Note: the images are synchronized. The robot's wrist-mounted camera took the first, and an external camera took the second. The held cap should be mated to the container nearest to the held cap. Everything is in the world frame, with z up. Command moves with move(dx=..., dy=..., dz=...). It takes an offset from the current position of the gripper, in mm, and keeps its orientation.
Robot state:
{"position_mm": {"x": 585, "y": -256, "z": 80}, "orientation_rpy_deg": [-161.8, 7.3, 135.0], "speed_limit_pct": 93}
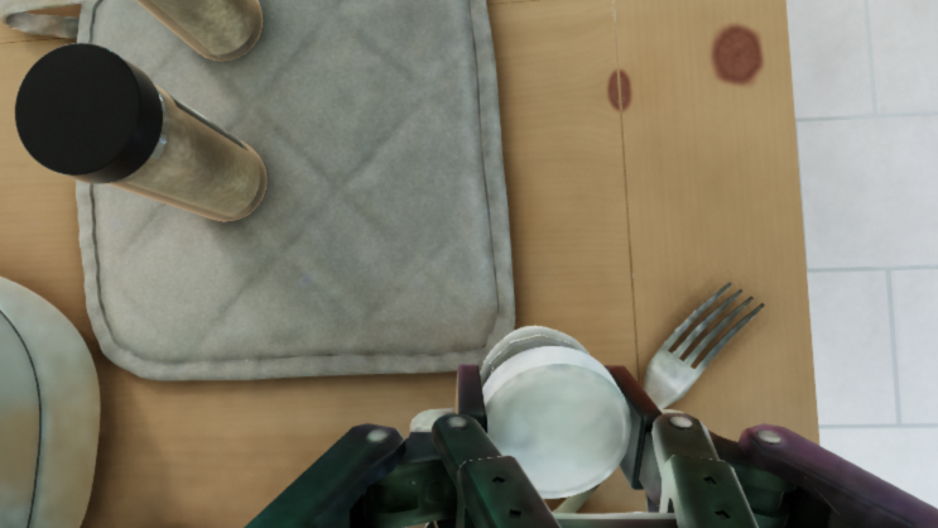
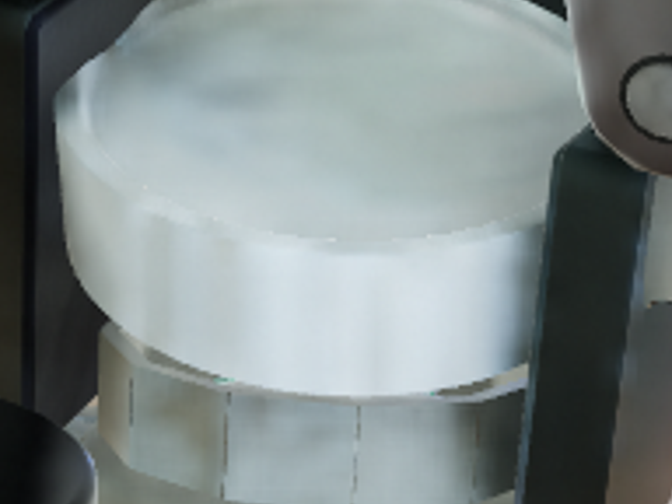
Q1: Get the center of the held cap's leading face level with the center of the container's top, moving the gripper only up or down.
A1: move(dx=0, dy=0, dz=-10)
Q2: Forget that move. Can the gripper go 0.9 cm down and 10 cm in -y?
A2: move(dx=0, dy=-100, dz=-9)
